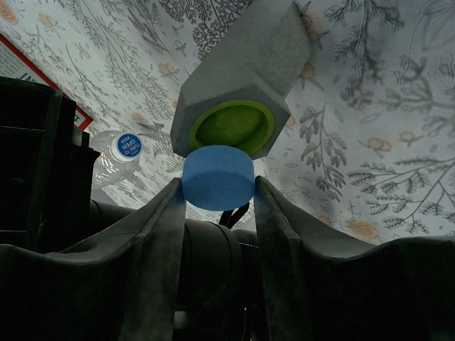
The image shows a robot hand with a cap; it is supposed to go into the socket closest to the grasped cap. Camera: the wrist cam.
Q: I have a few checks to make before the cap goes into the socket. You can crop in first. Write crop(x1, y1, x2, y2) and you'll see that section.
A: crop(130, 40, 330, 240)
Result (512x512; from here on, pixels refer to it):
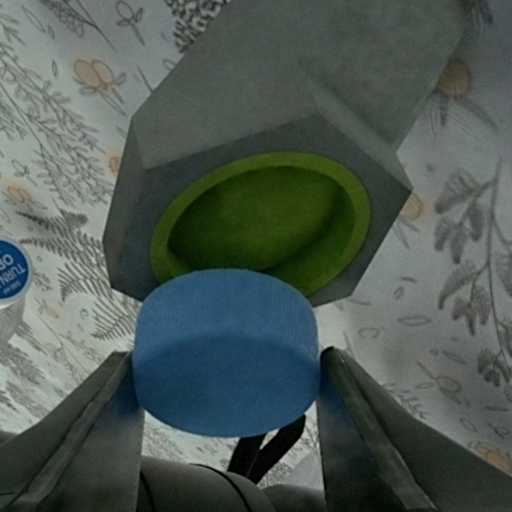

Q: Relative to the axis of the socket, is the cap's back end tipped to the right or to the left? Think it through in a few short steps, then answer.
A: Leading end at (226, 328)
10 mm back along its center line: (226, 373)
If it were straight, that would be at (239, 372)
The difference has a component of 12.9 px to the left
At about 5.79 px/mm, that's 12.9 / 5.79 = 2.2 mm
Its back end leans asin(2.2 / 10) = 13° that way, so its leading end points to the right
=> left

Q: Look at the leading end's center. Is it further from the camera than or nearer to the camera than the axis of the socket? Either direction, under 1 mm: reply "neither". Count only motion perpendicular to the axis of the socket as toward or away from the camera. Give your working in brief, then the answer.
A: Leading end at (226, 328), socket at (262, 241)
Gap along the axis ≈ 11.5 mm
Pushed straight in, it lands at (213, 280)
Its miss has a component of 23.6 px further from the camera
Scale that way ≈ 3.55 px/mm
Offset = 23.6 / 3.55 = 6.6 mm
=> further

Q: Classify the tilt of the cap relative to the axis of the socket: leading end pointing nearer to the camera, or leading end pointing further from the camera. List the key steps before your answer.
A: Leading end at (226, 328)
10 mm back along its center line: (226, 373)
If it were straight, that would be at (239, 372)
The difference has a component of 2.0 px nearer to the camera
At about 3.2 px/mm, that's 2.0 / 3.2 = 0.6 mm
Its back end leans asin(0.6 / 10) = 3° that way, so its leading end points further from the camera
=> further
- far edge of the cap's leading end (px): (243, 379)
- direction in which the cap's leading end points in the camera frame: [0.00, -0.79, 0.62]
